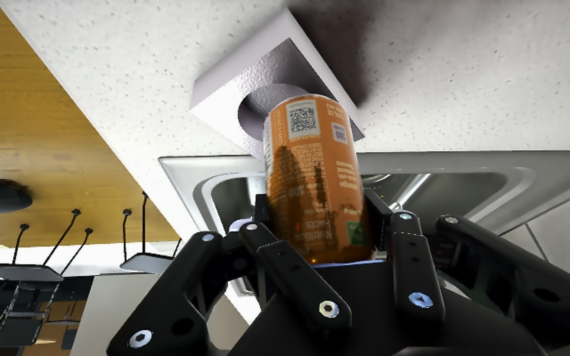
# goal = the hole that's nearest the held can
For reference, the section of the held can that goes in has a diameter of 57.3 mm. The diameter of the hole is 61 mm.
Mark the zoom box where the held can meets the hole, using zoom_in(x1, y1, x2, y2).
zoom_in(120, 20, 430, 330)
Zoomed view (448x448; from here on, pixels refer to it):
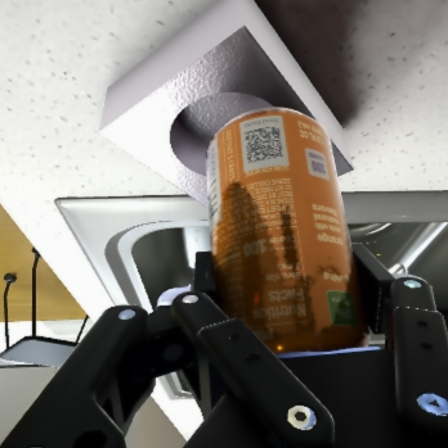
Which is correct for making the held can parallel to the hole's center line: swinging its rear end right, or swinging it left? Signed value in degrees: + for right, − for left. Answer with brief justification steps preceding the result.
Leading end at (265, 139)
50 mm back along its center line: (278, 237)
If it were straight, that would be at (276, 228)
The difference has a component of 1.7 px right
At about 2.43 px/mm, that's 1.7 / 2.43 = 0.7 mm
Its rear end leans asin(0.7 / 50) = 1° that way, so its leading end points left
=> -1
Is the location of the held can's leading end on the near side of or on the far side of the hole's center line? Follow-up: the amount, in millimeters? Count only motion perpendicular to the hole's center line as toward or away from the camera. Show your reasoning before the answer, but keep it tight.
Leading end at (265, 139), hole at (229, 141)
Gap along the axis ≈ 13.2 mm
Pushed straight in, it lands at (263, 120)
Its miss has a component of 17.9 px to the near side
Scale that way ≈ 1.48 px/mm
Offset = 17.9 / 1.48 = 12.1 mm
=> Near side, 12.1 mm
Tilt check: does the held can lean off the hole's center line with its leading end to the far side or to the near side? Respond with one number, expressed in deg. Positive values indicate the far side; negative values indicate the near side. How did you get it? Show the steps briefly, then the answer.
If it were straight, the held can would be seen about 45° from end-on
It's seen about 54° from end-on
Its rear end leans 54 - 45 = 9° to the far side, so its leading end points to the near side
=> -9
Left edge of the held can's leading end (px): (216, 144)
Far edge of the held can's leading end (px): (266, 166)
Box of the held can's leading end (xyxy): [216, 105, 316, 166]
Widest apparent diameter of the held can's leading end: 101 px
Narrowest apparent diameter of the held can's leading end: 60 px
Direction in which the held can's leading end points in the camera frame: [-0.07, -0.91, 0.40]
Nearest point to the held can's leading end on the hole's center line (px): (230, 160)
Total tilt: 9 deg
